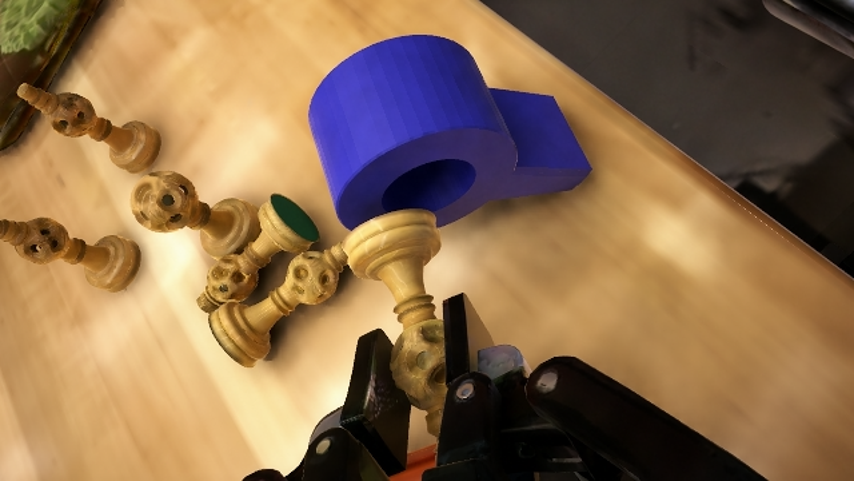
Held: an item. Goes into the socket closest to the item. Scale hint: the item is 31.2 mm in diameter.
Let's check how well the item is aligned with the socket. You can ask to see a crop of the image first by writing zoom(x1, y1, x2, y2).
zoom(230, 110, 560, 440)
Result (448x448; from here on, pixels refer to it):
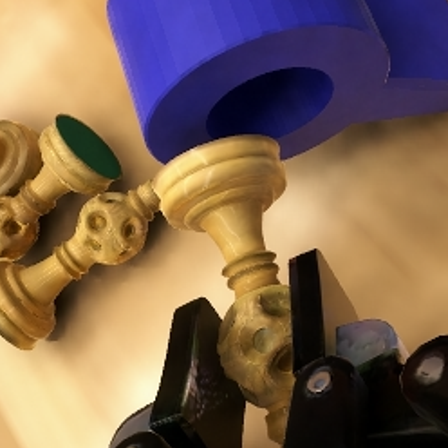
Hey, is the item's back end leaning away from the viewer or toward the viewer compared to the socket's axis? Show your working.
If it were straight, the item would be seen about 64° from end-on
It's seen about 68° from end-on
Its back end leans 68 - 64 = 4° away from the viewer, so its leading end points toward the viewer
Final answer: Away
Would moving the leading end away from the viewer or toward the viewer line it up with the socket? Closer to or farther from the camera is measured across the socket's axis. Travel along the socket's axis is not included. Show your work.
Leading end at x=216, y=168, socket at x=270, y=108
Gap along the axis ≈ 8.8 mm
Pushed straight in, it lands at x=205, y=136
Its miss has a component of 4.2 px away from the viewer
Scale that way ≈ 2.01 px/mm
Offset = 4.2 / 2.01 = 2.1 mm
Final answer: Toward
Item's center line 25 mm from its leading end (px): x=249, y=266
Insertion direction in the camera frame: [-0.32, -0.86, 0.41]
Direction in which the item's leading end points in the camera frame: [-0.32, -0.88, 0.35]
